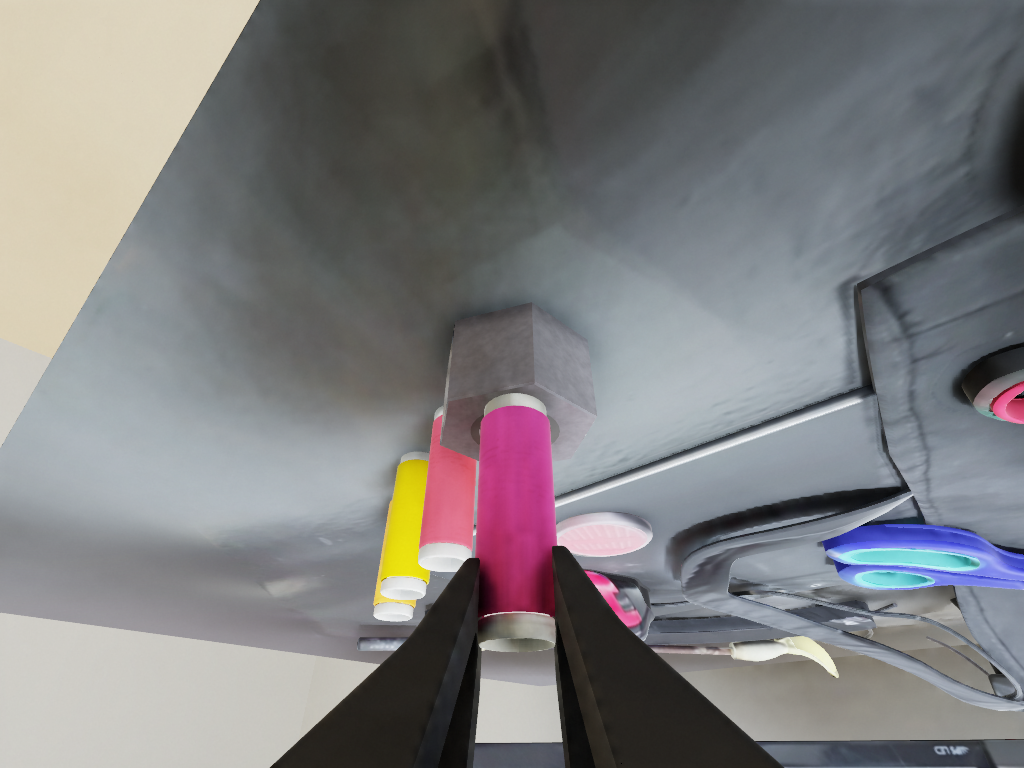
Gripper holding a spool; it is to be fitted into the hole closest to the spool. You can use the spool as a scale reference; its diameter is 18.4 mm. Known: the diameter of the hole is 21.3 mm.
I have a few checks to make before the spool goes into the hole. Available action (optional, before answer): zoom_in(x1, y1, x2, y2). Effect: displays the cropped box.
zoom_in(290, 290, 750, 750)
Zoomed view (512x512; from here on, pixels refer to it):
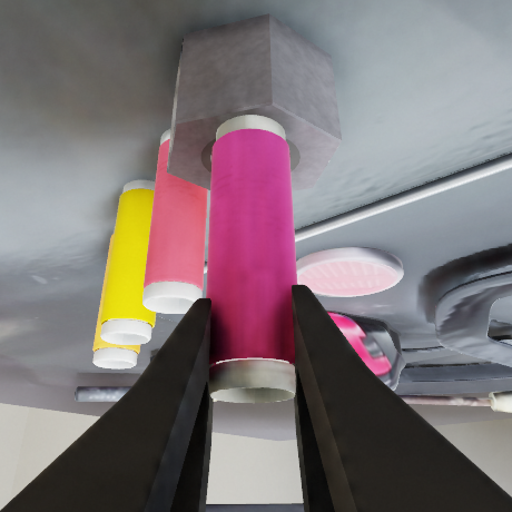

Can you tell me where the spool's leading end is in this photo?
[250, 134]

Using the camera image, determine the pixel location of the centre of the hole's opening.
[250, 158]

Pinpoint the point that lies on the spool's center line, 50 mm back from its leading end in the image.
[252, 352]

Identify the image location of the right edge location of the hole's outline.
[290, 158]

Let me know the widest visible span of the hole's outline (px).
80 px

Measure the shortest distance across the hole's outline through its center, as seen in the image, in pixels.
42 px

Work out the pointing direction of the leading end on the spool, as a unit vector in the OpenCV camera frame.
[0.00, -0.79, 0.61]

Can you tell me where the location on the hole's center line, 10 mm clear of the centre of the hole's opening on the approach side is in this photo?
[250, 192]

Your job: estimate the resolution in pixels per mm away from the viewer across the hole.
2.0

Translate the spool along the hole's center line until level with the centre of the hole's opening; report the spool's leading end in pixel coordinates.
[250, 131]

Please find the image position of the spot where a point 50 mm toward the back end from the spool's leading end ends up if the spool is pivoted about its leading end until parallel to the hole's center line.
[251, 352]

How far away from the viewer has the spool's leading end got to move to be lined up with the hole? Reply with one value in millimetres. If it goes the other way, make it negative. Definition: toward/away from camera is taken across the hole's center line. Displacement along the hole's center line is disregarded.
13.0

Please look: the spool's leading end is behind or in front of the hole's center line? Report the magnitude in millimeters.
in front, 13.0 mm

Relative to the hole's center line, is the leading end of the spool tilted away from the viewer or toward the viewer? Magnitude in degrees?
0°

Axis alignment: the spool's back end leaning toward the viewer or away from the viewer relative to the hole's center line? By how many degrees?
0°

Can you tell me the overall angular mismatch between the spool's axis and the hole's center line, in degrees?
0°
